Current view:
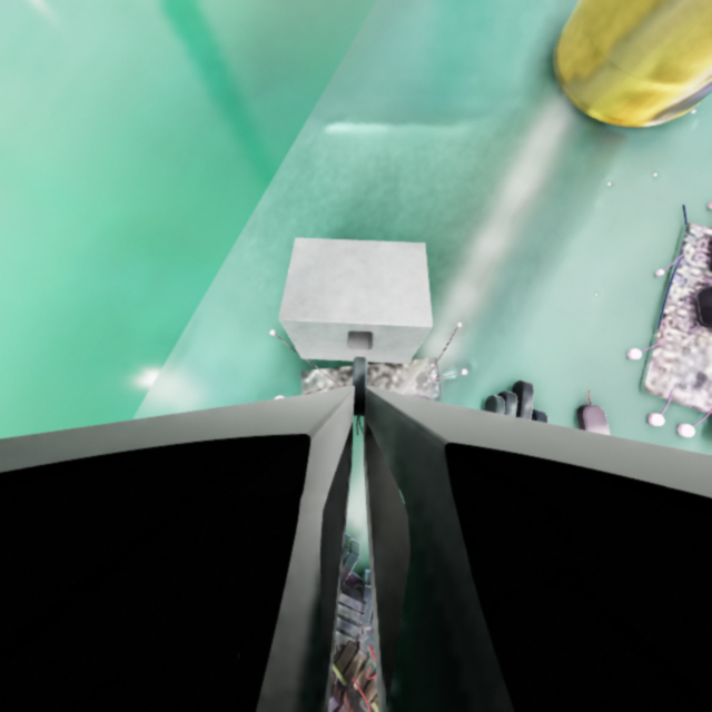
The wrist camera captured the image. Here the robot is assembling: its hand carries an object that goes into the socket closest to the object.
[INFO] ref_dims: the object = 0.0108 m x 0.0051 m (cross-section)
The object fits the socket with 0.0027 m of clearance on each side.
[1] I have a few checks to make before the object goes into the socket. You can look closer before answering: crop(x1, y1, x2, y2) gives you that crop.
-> crop(300, 290, 460, 450)
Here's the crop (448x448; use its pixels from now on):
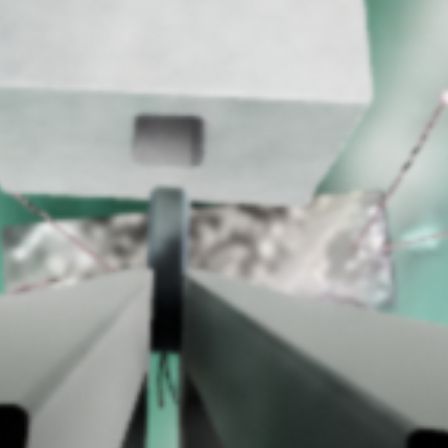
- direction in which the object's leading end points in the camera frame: [0.03, -0.99, 0.10]
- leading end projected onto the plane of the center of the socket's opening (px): (171, 137)
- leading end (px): (169, 186)
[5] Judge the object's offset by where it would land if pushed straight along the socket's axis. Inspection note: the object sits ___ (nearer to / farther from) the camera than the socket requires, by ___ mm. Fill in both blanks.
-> Nearer to, 1.9 mm
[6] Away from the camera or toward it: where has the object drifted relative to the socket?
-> Toward it
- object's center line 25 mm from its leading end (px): (163, 379)
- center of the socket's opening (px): (168, 143)
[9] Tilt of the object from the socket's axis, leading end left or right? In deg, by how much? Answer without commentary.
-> left, 0.9 degrees
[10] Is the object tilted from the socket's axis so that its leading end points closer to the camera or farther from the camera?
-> closer
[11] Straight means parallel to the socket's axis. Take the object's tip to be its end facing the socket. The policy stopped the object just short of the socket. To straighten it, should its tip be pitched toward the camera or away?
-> Its tip should be pitched away from the camera.
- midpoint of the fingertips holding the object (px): (165, 315)
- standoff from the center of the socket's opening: 7.3 mm
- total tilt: 17.0 degrees
